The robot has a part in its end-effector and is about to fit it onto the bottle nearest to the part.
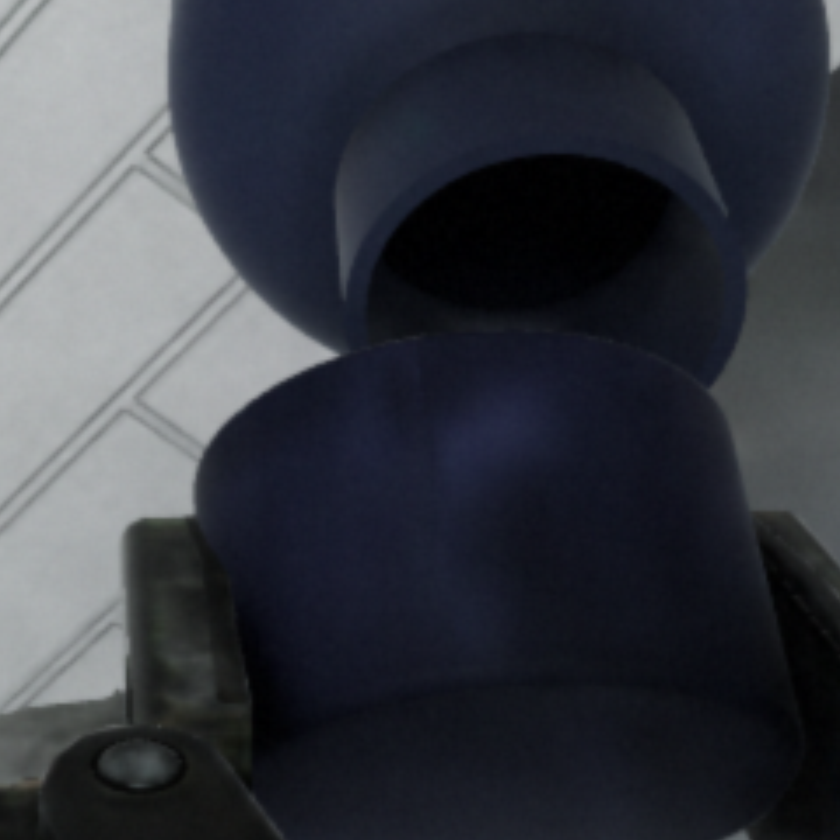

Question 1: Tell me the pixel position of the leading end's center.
(456,469)
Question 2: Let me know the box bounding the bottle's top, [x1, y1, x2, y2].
[345, 136, 746, 466]
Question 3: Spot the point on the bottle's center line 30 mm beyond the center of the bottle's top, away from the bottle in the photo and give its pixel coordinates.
(590,511)
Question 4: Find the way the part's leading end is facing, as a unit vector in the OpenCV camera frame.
[-0.01, -0.80, 0.59]
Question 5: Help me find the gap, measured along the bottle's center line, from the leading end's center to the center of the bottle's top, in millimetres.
28 mm
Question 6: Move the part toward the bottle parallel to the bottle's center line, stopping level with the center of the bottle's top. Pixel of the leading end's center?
(428,284)
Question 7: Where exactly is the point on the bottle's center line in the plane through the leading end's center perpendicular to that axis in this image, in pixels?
(587,498)
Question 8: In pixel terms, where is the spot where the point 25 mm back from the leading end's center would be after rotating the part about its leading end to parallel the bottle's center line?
(488,685)
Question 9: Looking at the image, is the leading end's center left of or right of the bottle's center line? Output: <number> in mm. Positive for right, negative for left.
-10
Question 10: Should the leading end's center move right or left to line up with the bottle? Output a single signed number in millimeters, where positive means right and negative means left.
10
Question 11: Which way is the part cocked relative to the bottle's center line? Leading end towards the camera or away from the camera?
Towards
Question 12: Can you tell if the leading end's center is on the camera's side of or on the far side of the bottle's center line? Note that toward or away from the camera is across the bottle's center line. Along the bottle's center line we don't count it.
Camera's side
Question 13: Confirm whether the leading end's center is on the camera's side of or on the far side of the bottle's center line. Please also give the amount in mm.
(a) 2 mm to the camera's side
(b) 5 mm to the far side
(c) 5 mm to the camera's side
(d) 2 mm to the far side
c
